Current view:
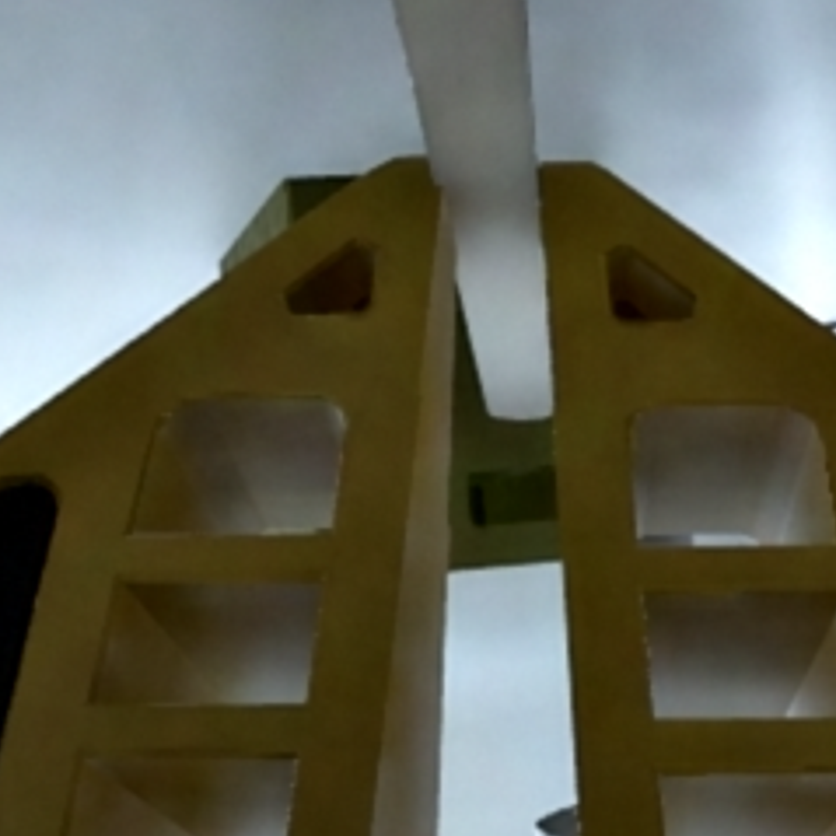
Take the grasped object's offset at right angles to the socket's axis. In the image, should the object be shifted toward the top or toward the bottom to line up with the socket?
Toward the bottom
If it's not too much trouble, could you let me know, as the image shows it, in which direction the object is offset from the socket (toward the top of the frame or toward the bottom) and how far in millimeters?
Toward the top of the frame, 8.1 mm
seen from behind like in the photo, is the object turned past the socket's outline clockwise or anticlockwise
clockwise
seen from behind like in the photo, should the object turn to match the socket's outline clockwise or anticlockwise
anticlockwise
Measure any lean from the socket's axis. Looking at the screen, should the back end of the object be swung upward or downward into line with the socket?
downward
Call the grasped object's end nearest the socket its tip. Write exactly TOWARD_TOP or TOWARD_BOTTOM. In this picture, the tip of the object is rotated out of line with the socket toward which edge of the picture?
TOWARD_BOTTOM
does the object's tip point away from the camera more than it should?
yes
